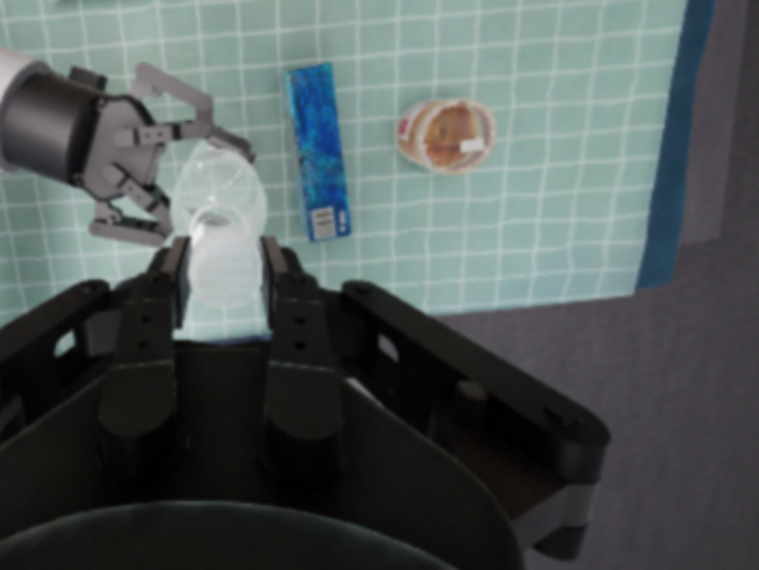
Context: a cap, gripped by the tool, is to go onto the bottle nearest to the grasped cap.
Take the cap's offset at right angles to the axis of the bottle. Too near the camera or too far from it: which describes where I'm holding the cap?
Too far from it.

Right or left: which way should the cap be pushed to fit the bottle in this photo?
It should be pushed to the left.

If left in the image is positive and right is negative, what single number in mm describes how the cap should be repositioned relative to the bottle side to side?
+2.5 mm
